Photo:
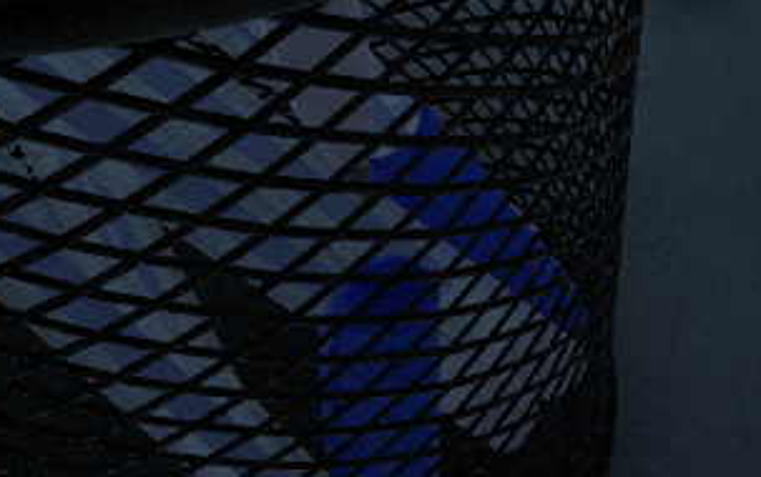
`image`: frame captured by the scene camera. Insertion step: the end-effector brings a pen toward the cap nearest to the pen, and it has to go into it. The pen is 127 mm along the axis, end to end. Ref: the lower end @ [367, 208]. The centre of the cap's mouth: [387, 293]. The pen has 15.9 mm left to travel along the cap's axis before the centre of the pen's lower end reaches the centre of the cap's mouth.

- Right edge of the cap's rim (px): [429, 289]
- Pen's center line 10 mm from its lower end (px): [340, 117]
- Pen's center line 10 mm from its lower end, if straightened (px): [363, 112]
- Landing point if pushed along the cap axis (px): [373, 341]
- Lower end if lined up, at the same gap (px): [382, 162]
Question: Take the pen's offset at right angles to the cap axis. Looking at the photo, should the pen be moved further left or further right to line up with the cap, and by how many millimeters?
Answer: Further right, 1.3 mm
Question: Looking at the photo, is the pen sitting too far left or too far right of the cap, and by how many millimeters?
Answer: Too far left, 1.3 mm
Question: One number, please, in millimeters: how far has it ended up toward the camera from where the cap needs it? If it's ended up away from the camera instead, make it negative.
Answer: +5.0 mm
